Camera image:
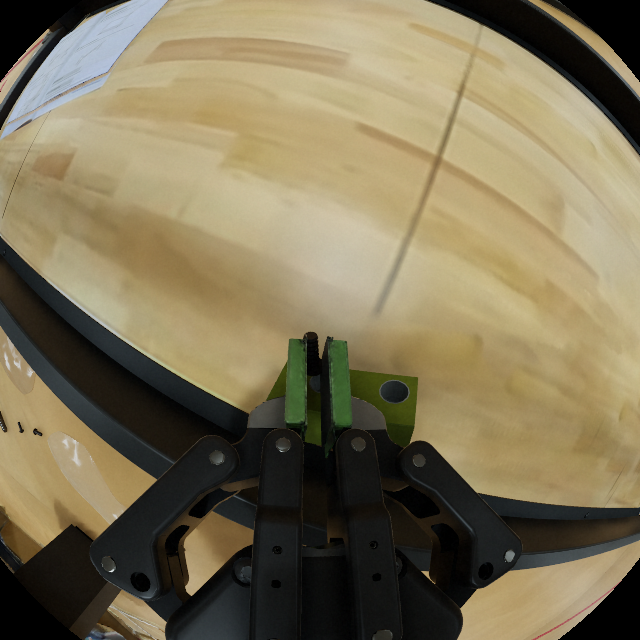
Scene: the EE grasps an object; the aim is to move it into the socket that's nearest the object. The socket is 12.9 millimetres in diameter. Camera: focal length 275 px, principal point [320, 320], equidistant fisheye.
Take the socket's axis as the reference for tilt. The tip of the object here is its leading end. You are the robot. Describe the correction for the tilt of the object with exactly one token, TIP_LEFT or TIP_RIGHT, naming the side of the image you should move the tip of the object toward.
TIP_RIGHT
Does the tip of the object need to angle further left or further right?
Further right
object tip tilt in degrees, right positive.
-4
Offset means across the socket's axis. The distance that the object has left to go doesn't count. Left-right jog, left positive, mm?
-4 mm
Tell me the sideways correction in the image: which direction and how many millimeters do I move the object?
Right, 4 mm
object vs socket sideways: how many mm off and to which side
4 mm, left
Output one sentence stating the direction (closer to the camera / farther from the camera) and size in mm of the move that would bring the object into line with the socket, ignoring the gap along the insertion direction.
Move it 3 mm farther from the camera.
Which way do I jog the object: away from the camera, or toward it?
away
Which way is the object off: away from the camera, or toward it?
toward
